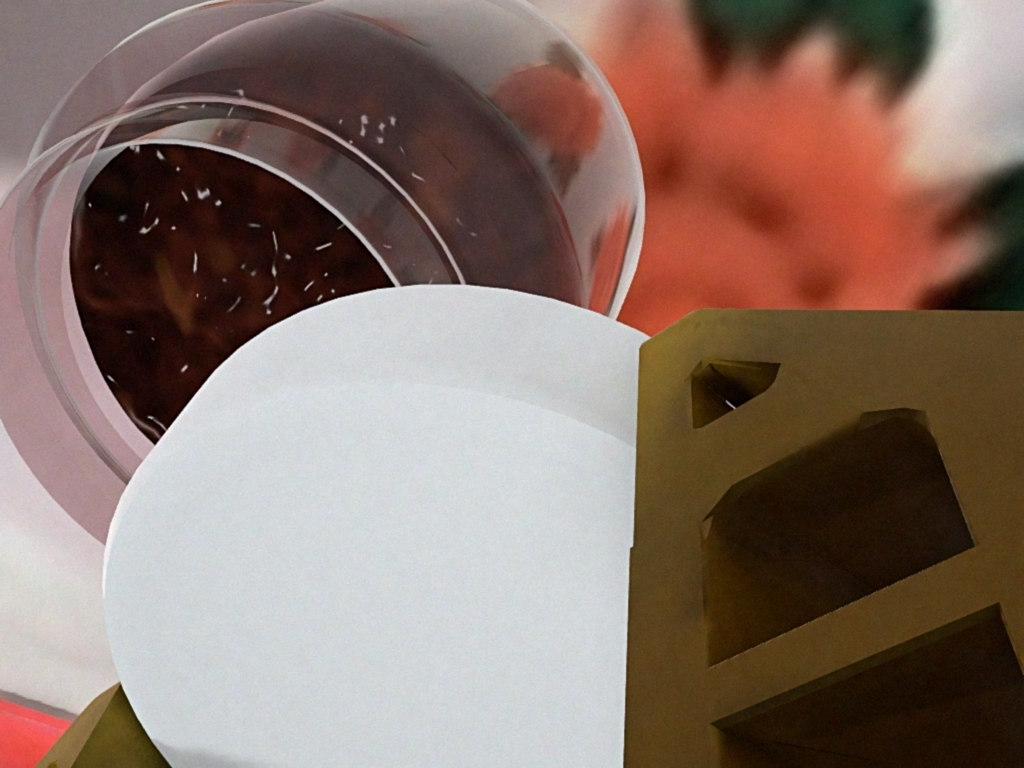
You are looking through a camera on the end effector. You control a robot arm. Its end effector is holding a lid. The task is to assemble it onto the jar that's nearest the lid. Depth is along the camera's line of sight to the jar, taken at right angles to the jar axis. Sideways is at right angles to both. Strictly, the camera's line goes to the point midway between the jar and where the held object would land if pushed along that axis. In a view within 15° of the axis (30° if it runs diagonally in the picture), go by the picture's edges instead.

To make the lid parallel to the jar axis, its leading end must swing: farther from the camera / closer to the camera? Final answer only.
farther
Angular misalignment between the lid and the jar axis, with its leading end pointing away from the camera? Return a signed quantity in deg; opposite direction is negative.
-2
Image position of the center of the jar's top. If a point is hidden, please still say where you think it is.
(200, 389)
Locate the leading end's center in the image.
(482, 597)
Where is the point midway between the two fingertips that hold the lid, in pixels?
(415, 549)
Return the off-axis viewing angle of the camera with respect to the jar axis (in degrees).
40°
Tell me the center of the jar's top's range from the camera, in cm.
11.0 cm
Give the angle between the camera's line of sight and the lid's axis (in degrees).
43°
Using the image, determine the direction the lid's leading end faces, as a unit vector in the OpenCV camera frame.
[0.19, -0.50, 0.85]
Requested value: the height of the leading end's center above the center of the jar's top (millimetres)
12.9 mm
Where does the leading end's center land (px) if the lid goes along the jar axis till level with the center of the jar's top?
(522, 516)
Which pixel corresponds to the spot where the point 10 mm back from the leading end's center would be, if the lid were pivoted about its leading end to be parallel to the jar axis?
(445, 675)
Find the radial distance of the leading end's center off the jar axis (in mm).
33.1 mm
